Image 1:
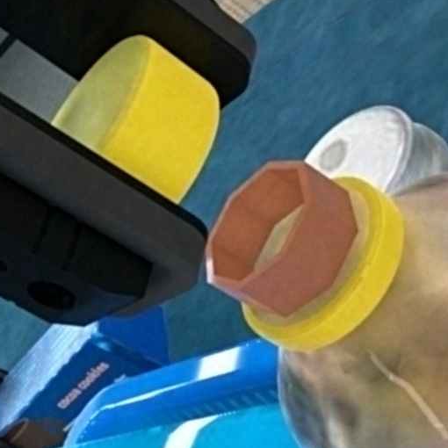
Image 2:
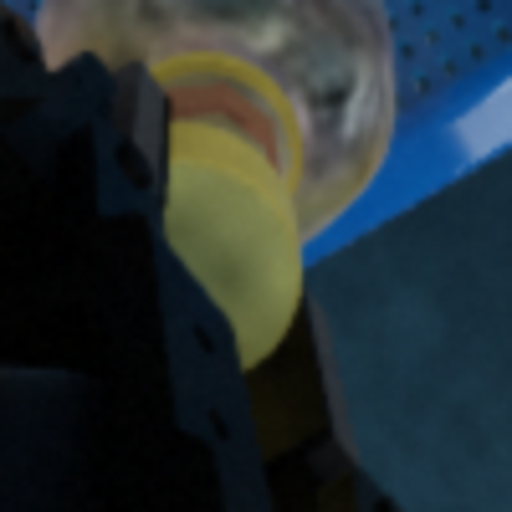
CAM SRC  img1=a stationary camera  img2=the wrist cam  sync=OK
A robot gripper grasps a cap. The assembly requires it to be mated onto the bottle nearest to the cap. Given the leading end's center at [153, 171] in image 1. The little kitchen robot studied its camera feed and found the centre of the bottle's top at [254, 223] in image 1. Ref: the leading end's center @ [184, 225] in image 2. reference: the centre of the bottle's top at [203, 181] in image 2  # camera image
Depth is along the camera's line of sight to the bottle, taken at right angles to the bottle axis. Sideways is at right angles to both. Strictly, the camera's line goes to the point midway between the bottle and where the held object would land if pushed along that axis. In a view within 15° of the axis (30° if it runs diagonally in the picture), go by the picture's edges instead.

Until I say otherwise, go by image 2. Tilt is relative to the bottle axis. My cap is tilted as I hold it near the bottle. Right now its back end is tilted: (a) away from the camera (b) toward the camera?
a
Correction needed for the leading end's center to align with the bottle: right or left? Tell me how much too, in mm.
Right, 2.2 mm
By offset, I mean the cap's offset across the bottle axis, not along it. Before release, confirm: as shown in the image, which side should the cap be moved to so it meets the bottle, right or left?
Right
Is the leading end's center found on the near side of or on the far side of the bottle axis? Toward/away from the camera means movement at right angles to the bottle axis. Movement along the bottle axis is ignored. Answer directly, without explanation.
Near side
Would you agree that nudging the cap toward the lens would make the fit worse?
Yes
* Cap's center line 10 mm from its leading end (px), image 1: [100, 135]
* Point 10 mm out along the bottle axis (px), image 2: [201, 208]
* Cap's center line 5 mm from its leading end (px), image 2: [182, 243]
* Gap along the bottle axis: 20.1 mm
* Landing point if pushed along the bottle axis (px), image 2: [190, 168]
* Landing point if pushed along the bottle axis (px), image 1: [254, 235]
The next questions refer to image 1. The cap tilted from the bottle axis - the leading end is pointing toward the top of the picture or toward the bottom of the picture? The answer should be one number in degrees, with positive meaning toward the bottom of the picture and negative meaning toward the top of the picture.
+2
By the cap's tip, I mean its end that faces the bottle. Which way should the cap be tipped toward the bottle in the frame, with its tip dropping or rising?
rising
